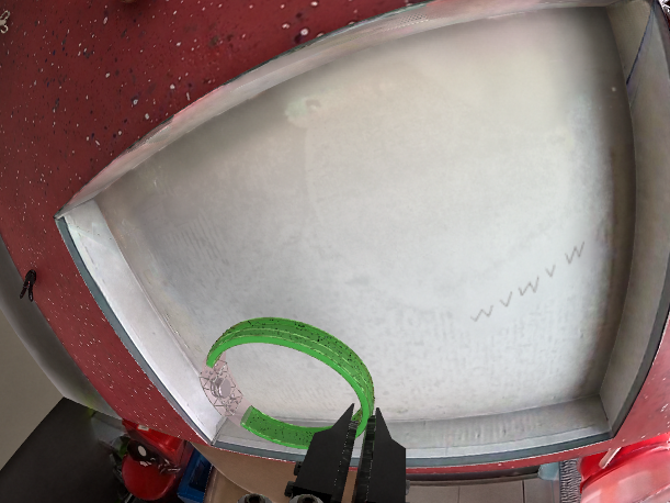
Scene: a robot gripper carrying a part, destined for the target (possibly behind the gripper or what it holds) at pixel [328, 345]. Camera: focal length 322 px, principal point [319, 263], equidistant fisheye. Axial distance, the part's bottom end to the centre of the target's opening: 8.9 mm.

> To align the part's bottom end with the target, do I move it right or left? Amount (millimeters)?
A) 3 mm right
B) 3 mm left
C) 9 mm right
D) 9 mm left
C

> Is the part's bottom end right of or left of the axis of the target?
left

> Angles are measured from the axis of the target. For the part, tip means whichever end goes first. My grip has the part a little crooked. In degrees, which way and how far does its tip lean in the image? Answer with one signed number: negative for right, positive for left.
2°

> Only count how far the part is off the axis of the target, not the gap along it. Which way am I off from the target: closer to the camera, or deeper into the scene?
Deeper into the scene.

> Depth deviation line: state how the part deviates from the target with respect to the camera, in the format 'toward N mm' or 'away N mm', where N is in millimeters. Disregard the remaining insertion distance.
away 24 mm

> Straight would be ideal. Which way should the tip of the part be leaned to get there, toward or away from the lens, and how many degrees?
Toward the lens, 5°

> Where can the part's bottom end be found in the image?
[288, 382]

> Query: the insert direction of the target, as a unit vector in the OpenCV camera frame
[0.29, -0.49, 0.82]

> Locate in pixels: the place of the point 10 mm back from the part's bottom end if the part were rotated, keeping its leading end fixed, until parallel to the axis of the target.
[280, 399]

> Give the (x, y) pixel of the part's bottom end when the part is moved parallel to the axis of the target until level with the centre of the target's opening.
[295, 368]
